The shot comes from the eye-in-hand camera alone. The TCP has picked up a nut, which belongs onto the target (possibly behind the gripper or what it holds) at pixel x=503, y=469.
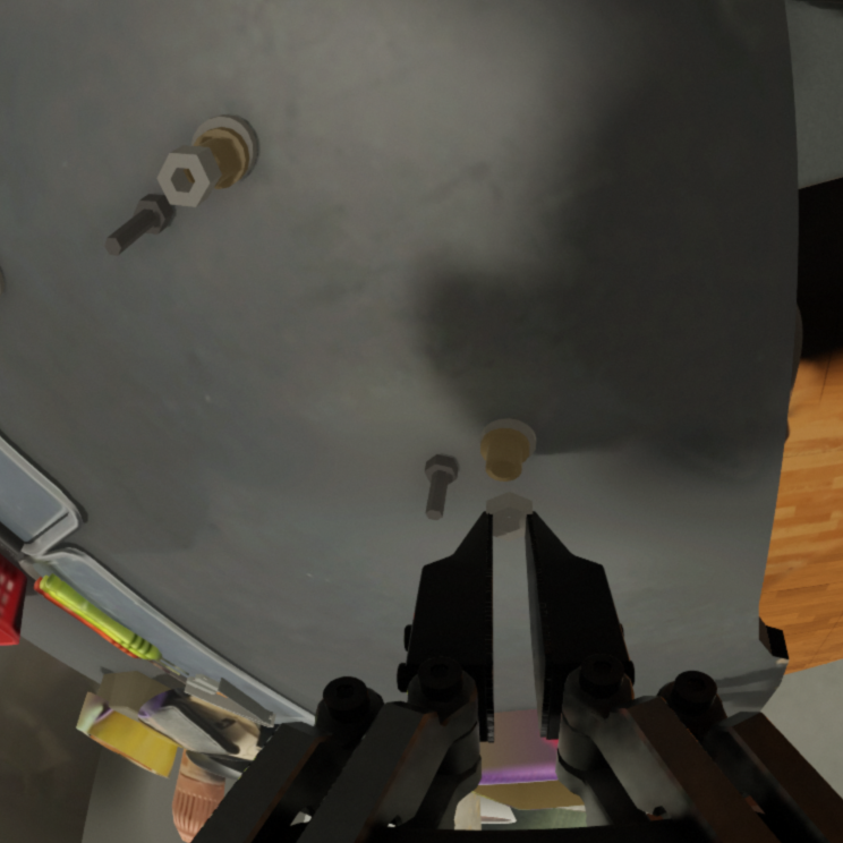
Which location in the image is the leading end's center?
(508, 509)

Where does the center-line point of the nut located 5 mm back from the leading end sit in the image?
(509, 524)

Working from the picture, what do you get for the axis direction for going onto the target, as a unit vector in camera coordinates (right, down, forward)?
[0.00, -0.76, 0.65]

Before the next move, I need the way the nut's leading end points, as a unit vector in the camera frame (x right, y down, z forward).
[-0.06, -0.71, 0.70]

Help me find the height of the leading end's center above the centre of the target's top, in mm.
15.2 mm

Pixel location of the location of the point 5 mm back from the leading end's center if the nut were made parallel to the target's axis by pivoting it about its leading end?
(508, 525)

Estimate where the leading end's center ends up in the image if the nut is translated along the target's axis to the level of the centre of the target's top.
(511, 465)

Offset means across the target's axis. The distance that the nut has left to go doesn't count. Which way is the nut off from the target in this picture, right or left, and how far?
Right, 2.0 mm

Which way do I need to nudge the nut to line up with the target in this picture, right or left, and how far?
Left, 2.0 mm

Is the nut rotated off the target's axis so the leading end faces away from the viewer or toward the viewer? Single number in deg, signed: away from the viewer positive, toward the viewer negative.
4

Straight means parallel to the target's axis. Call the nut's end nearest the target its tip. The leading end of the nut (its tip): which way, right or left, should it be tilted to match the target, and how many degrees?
Right, 3°

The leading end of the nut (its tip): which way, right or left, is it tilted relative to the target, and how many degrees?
Left, 3°

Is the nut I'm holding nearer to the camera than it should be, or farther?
It's nearer than it should be.

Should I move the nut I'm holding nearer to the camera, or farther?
I should move it farther.
